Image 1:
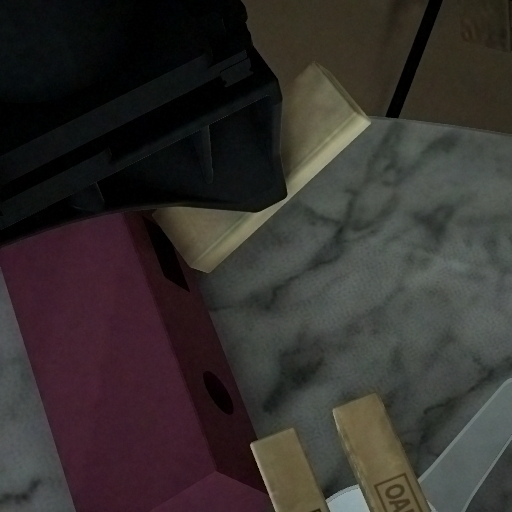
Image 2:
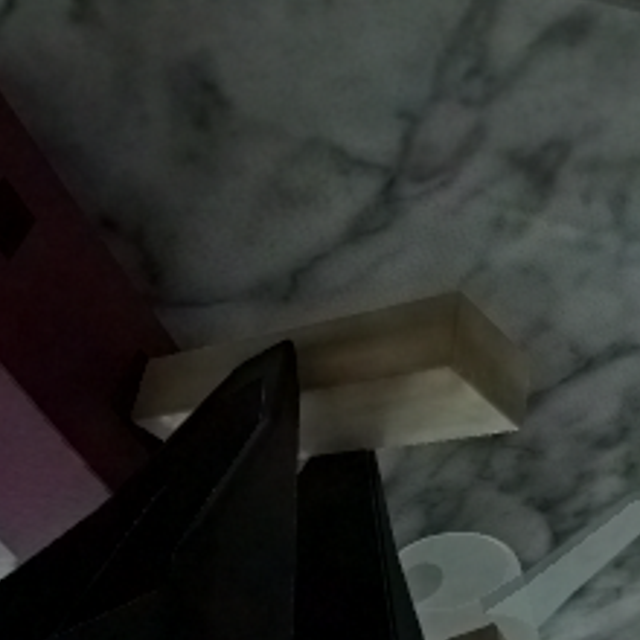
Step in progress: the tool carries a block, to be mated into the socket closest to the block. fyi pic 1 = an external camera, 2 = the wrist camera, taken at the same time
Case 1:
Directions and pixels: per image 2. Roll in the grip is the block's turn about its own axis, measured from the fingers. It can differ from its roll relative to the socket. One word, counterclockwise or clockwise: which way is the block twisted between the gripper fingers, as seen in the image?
counterclockwise
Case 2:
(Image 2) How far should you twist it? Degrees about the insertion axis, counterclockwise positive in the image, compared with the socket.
-13
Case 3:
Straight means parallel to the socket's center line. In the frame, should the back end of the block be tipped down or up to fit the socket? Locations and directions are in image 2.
down
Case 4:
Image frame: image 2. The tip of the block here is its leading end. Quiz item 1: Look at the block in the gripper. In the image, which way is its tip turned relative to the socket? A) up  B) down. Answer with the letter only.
B
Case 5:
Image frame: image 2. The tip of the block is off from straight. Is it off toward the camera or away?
away
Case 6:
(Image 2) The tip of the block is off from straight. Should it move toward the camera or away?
toward
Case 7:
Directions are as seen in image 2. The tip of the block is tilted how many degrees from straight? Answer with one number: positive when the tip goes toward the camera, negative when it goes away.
-9°
